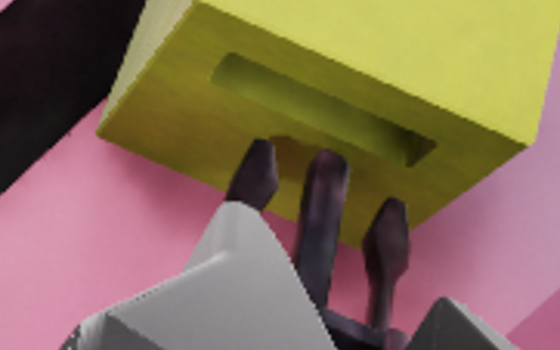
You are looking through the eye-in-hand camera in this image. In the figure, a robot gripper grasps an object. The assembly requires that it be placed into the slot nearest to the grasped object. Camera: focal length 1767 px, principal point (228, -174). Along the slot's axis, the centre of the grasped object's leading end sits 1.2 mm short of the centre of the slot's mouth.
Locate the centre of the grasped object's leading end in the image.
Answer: (330, 159)
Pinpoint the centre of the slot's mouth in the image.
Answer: (321, 111)
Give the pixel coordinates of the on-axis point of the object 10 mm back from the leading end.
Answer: (317, 229)
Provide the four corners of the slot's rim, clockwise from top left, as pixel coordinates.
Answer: (229, 50), (440, 143), (408, 169), (205, 80)
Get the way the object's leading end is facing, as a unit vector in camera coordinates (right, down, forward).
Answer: [0.18, -0.61, 0.77]
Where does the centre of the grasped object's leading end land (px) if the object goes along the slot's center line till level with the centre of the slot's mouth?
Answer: (333, 150)
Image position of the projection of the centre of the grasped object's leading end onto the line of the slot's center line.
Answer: (318, 120)
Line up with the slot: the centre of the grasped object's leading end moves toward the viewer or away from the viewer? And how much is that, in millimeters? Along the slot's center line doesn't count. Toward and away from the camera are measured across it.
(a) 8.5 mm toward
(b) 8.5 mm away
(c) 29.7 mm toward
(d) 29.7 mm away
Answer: a
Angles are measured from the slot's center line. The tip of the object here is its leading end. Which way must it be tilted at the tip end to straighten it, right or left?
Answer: right
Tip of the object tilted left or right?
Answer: Left
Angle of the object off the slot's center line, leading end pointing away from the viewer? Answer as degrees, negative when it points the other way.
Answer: +16
